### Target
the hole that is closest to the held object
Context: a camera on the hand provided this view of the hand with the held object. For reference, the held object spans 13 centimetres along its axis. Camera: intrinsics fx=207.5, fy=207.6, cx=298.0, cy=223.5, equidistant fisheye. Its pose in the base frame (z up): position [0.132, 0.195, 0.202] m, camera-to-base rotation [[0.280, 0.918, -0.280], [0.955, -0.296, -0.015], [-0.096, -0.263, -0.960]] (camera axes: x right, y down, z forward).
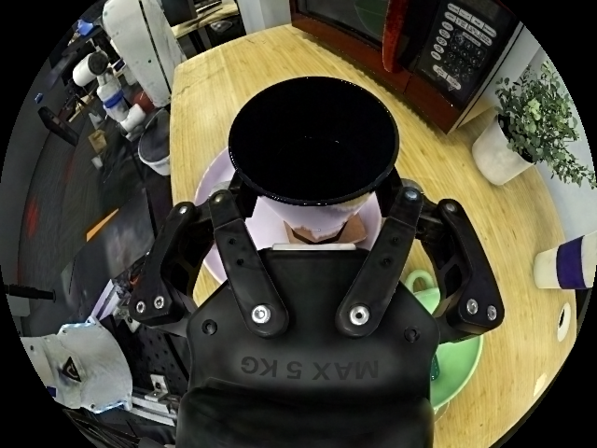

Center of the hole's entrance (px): (317, 217)
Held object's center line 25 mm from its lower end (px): (317, 207)
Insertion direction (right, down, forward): [0.10, 0.26, 0.96]
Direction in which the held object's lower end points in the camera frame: [0.10, 0.27, 0.96]
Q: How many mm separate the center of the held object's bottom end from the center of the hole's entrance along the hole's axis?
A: Can't tell exactly at this size: probably 23 to 48 mm. A closer look would help.
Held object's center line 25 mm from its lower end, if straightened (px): (317, 207)
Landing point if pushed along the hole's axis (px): (317, 222)
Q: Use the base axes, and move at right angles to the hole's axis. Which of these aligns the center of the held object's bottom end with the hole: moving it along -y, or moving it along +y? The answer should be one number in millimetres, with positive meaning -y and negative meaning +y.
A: -2.3
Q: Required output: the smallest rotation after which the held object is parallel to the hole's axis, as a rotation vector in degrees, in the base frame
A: [0, 1, 0]
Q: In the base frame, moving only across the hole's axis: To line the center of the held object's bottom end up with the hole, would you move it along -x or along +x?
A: -x
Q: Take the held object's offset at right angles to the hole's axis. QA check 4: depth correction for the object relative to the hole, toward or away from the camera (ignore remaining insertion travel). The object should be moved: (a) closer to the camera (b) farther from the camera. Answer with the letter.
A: b
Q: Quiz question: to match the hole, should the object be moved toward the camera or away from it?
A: Away from it
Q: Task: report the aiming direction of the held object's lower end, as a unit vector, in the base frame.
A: [0.01, 0.00, -1.00]
